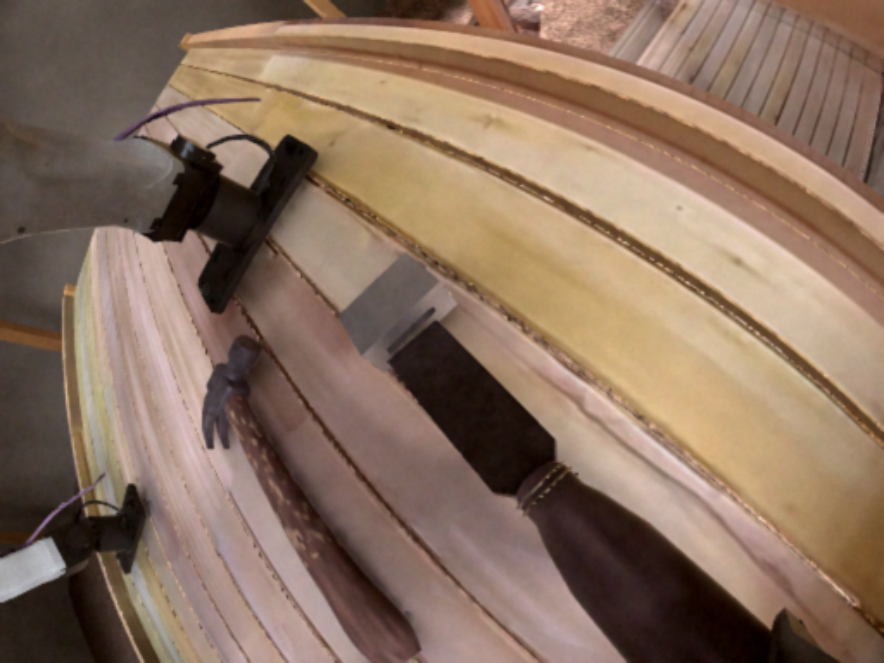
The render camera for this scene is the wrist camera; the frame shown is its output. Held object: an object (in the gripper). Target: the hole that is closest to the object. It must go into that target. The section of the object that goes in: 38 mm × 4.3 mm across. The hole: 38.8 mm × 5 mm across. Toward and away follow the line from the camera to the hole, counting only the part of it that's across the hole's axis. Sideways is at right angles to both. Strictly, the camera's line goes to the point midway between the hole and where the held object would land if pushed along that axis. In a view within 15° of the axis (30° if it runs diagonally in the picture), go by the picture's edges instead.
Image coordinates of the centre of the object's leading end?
(411, 340)
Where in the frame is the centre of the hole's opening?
(410, 330)
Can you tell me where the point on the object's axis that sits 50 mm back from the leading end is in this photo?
(456, 390)
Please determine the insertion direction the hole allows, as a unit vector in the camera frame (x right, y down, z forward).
[-0.48, -0.49, 0.73]
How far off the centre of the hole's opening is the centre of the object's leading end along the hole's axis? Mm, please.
4.1 mm
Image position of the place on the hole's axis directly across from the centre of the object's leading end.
(413, 334)
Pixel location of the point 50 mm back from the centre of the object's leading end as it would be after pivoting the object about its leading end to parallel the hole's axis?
(454, 391)
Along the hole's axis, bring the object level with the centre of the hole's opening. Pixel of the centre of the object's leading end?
(408, 337)
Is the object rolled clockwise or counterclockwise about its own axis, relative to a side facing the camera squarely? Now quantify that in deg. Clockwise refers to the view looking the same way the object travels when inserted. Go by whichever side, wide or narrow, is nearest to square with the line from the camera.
Clockwise, 1.2°
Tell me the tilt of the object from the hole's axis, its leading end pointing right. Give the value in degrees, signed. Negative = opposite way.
-1.1
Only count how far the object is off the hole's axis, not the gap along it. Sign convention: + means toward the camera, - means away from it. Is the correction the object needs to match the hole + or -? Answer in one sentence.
The correction is +.
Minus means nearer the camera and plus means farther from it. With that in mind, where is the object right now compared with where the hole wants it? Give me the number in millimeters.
+2.7 mm
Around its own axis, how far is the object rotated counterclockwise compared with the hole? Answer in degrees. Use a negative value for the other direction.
-4.7
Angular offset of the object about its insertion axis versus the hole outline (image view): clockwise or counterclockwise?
clockwise
